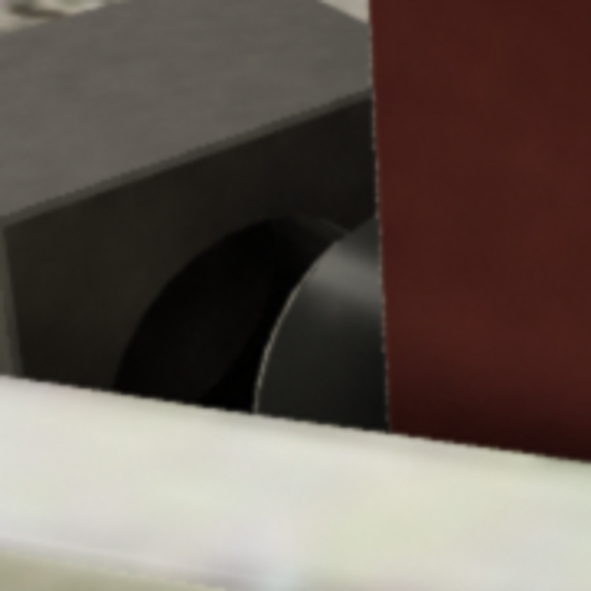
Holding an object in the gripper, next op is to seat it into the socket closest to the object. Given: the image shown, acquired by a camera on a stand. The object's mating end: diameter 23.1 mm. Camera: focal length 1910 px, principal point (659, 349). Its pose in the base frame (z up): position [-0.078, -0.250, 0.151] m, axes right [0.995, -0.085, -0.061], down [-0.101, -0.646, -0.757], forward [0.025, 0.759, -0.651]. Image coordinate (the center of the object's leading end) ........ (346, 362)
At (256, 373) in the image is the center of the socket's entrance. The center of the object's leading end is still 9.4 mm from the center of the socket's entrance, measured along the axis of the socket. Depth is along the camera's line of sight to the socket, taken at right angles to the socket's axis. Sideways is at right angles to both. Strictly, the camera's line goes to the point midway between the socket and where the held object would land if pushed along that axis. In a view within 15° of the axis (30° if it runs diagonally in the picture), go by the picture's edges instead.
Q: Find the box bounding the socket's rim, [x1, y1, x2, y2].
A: [109, 216, 387, 523]

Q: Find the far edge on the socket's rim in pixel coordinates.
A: (348, 432)

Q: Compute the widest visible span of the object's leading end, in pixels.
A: 334 px

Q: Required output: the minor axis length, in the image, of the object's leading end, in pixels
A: 169 px

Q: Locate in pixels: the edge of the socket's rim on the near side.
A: (150, 304)

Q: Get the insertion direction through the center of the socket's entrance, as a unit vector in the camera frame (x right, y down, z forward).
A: [-0.73, -0.41, 0.55]

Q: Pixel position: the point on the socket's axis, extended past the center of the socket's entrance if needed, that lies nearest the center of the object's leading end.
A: (338, 429)

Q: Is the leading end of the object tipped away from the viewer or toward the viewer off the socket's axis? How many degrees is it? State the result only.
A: toward, 10.0°

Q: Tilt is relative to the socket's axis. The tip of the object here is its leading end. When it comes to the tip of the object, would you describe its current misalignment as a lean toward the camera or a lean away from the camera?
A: Toward

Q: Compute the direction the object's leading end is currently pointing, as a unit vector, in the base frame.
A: [-0.83, 0.56, 0.05]

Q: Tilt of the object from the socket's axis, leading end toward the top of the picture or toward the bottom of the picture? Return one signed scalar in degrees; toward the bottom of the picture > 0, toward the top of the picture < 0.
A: 10.4

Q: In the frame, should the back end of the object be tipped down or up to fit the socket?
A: down

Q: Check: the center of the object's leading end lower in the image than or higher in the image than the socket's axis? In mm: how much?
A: higher, 4 mm

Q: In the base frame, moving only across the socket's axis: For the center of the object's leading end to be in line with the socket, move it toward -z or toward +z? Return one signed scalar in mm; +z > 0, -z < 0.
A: -5

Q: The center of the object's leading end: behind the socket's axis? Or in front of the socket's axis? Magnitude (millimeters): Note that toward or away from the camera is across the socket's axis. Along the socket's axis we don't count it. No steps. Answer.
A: in front, 3 mm

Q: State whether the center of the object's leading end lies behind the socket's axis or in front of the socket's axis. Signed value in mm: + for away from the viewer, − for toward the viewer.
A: -3

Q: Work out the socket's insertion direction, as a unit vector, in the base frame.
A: [-0.67, 0.75, 0.00]

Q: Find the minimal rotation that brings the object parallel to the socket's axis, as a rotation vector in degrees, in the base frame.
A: [-2, -2, -14]
